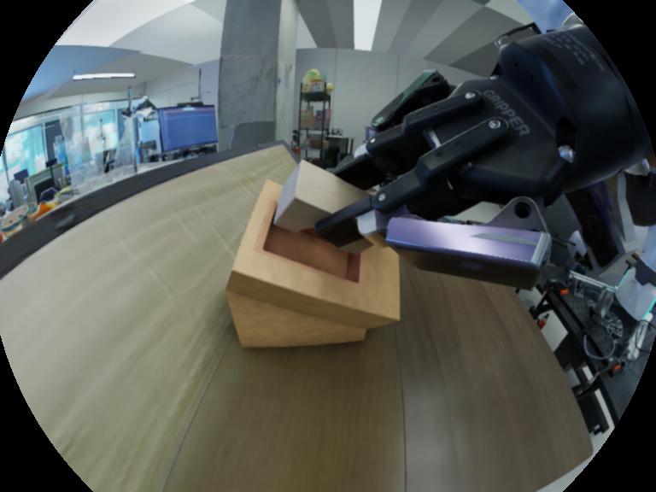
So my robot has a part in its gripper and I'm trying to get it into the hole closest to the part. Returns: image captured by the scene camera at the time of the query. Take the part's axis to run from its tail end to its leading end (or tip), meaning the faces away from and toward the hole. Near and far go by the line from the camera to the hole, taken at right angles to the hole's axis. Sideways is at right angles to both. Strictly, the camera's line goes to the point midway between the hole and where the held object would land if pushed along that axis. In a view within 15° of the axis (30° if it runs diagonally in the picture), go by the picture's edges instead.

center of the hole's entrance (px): (317,244)
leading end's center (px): (320,222)
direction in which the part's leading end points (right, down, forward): [-0.54, 0.39, 0.74]
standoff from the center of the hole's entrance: 5.3 mm
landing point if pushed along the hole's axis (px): (316,226)
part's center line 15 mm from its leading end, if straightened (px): (331,209)
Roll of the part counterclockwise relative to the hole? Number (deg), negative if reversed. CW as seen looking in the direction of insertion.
5
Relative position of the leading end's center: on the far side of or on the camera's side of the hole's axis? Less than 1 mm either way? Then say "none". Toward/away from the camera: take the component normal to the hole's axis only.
far side
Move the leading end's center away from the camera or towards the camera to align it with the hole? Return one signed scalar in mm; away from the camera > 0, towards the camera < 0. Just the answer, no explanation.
-10.4
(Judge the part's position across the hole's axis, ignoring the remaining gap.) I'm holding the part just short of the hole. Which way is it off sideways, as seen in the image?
Left.
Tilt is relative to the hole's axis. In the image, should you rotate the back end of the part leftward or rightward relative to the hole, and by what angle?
Leftward, 4°
